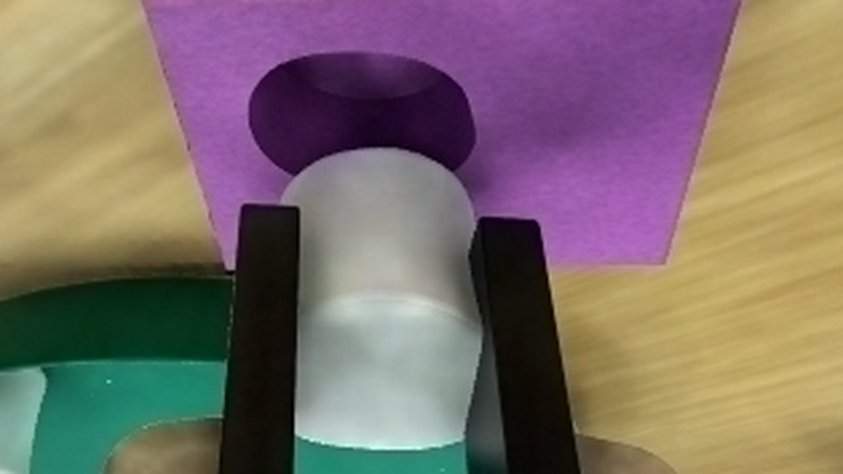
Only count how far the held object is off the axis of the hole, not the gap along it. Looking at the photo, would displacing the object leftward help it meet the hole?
Yes
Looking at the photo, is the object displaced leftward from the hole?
No
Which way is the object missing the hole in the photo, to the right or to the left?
It's missing it to the right.
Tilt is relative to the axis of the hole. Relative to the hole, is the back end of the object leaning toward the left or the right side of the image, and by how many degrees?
Toward the right side, 2 degrees
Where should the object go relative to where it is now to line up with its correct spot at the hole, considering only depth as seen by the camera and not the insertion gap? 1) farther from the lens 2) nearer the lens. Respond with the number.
2
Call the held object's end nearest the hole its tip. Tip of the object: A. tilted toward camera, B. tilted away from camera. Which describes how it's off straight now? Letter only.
B
